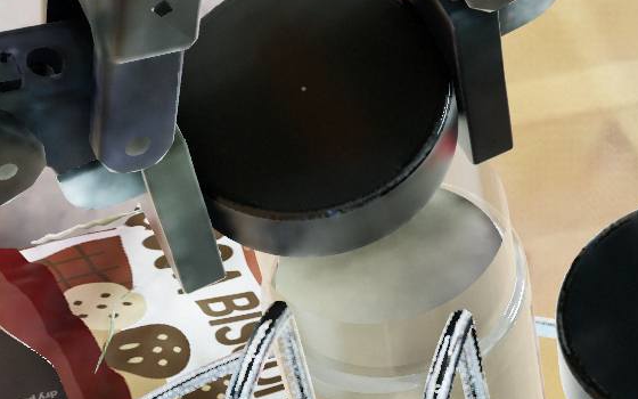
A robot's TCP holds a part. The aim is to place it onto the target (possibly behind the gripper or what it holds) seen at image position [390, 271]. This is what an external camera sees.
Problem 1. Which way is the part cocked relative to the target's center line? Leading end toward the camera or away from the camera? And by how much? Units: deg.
10 degrees away

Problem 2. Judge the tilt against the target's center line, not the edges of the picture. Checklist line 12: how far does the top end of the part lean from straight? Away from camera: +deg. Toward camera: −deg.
-10°

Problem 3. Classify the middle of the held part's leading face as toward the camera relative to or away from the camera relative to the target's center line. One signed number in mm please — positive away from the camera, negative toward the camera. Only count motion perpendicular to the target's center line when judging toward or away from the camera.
12.3

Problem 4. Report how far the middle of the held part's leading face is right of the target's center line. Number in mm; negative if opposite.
-6.9

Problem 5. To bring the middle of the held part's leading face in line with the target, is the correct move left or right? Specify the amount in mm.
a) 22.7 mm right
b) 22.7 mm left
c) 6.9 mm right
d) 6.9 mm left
c
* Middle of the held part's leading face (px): [314, 133]
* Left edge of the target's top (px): [275, 297]
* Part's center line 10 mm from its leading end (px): [305, 98]
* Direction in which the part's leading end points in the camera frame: [0.17, 0.49, 0.86]
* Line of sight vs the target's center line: 39 degrees
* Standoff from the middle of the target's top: 22.4 mm
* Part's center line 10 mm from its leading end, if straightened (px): [304, 89]
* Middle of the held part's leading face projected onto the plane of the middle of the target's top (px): [335, 223]
